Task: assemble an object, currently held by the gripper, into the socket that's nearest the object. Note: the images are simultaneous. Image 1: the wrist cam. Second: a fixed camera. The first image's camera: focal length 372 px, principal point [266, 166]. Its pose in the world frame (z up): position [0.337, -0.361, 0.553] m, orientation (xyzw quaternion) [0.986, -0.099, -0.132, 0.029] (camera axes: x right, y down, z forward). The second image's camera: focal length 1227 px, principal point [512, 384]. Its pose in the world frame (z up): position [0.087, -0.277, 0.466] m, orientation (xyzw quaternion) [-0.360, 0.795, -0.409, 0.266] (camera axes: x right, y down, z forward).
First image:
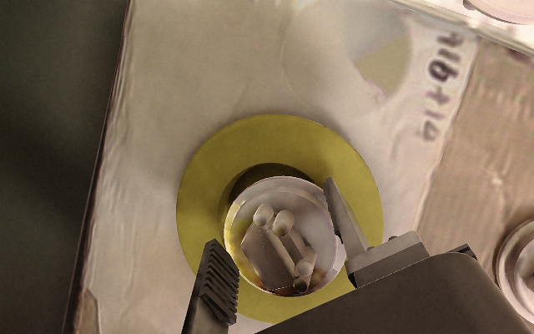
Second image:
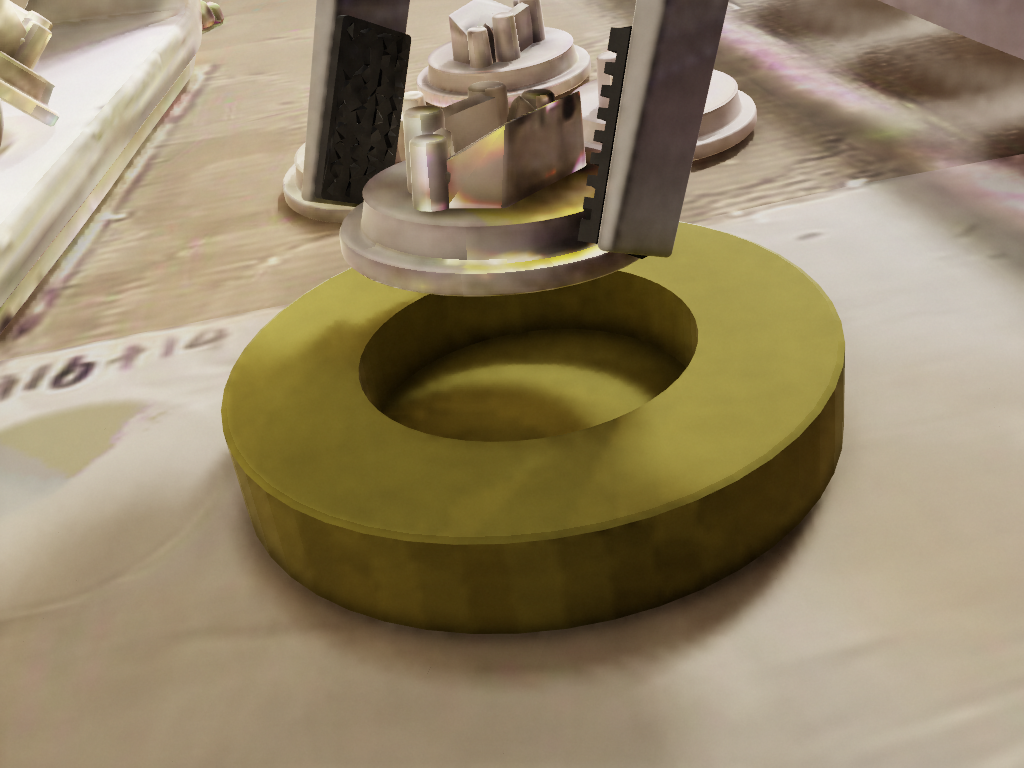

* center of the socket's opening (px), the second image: [526, 343]
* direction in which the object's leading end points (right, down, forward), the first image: [0.20, -0.18, 0.96]
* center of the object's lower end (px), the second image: [502, 235]
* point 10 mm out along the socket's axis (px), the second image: [520, 301]

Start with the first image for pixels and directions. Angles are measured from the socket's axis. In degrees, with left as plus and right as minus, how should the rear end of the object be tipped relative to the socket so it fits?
+3°

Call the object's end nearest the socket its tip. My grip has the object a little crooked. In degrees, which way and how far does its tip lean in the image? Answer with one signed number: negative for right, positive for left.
3°
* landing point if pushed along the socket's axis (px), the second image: [514, 316]

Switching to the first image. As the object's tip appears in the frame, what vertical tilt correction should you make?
Tip tilted down

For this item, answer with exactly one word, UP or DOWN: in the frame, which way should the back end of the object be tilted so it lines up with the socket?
UP
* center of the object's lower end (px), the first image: [285, 236]
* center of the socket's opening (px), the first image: [272, 221]

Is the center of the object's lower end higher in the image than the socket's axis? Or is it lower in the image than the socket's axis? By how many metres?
lower, 0.0029 m

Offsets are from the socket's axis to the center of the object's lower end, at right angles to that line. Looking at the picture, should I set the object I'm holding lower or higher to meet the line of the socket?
higher
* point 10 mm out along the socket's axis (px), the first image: [267, 225]
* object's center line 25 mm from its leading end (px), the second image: [493, 117]
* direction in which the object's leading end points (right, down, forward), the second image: [0.07, 0.89, 0.45]
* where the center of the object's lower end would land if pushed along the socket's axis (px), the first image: [291, 227]

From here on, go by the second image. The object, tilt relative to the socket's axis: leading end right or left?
left

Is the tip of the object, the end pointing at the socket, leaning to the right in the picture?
No
